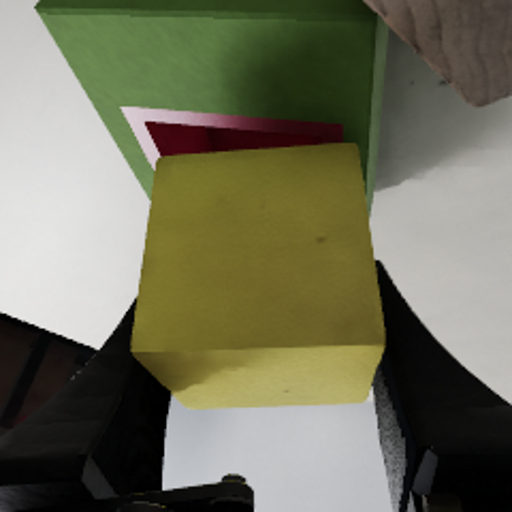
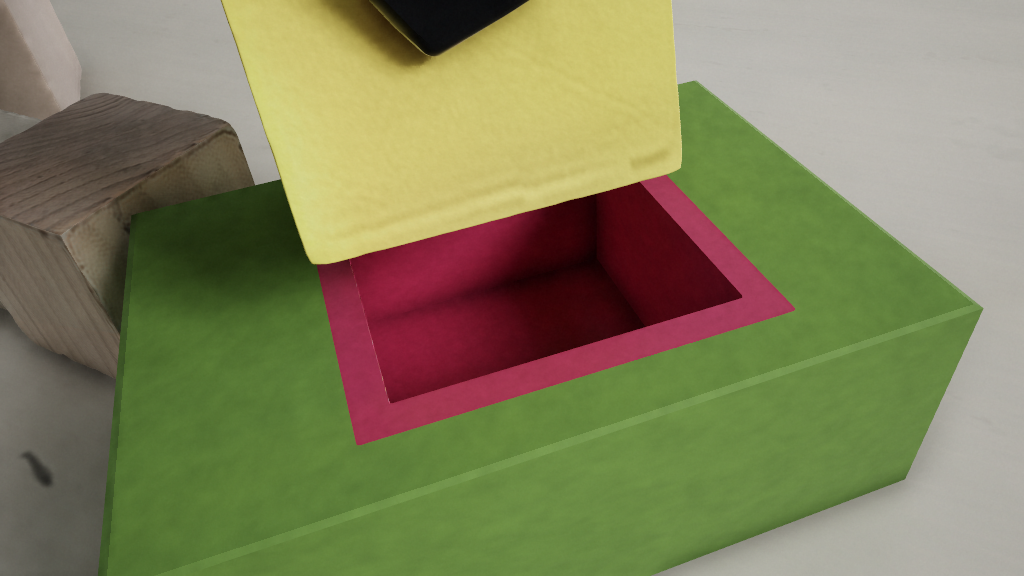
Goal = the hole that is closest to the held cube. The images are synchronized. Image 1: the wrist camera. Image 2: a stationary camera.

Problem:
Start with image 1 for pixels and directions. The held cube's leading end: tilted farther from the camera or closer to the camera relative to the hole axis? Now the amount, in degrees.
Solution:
farther, 5.8°
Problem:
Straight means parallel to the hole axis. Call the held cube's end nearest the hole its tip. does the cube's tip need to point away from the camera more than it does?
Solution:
no
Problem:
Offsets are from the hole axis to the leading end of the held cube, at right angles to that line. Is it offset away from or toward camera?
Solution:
Toward
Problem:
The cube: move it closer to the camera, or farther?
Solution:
Farther
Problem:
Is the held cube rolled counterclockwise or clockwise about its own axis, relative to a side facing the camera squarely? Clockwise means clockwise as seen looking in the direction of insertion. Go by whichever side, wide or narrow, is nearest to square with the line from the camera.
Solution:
counterclockwise
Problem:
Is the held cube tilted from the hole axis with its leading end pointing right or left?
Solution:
left
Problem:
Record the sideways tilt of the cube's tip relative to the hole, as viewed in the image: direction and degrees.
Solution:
Left, 13.4°
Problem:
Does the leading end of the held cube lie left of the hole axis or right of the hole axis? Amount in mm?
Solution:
right, 9.0 mm
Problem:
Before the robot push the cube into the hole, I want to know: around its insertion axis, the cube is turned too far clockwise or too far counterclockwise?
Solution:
Too far clockwise
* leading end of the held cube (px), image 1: (263, 207)
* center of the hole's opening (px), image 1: (244, 184)
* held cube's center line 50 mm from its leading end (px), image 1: (265, 348)
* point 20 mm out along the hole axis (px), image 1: (230, 230)
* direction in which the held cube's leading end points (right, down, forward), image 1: [0.00, -0.85, 0.53]
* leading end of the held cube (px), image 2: (466, 167)
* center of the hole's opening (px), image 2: (513, 242)
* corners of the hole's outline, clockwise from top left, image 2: (331, 198), (596, 133), (743, 297), (389, 405)
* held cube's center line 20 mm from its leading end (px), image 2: (442, 59)
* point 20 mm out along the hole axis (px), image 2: (504, 149)
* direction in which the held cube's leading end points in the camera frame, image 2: [0.18, 0.87, 0.45]
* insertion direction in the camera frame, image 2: [0.08, 0.75, 0.66]
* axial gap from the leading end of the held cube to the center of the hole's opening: 11.6 mm
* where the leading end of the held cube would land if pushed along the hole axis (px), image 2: (473, 217)
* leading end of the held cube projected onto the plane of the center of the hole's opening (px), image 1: (271, 179)
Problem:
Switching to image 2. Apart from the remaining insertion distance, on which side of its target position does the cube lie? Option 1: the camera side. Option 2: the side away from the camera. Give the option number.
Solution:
2
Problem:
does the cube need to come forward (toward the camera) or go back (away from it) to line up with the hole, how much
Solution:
forward, 9.6 mm
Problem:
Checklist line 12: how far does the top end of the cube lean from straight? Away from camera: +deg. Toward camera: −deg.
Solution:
13.9°
